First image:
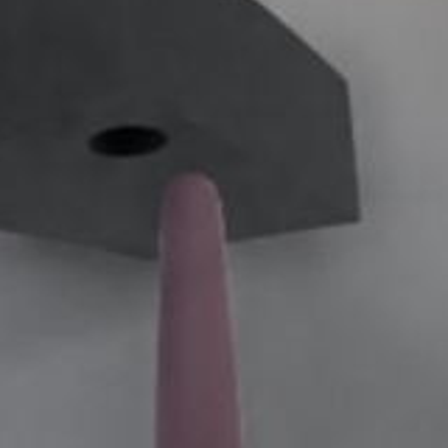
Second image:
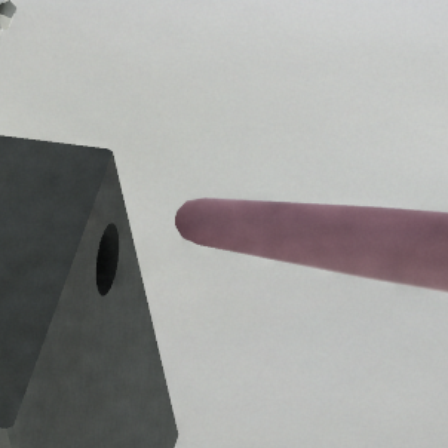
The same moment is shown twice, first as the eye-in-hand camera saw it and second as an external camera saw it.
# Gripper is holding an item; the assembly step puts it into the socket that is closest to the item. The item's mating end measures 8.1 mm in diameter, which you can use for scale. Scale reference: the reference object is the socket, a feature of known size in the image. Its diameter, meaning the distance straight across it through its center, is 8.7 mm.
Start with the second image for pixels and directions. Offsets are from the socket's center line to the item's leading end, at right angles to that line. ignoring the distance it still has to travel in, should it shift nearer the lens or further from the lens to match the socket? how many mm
nearer the lens, 4.8 mm
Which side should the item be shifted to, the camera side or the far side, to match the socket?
The camera side, 4.8 mm.
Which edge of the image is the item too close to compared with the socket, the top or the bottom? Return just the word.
top
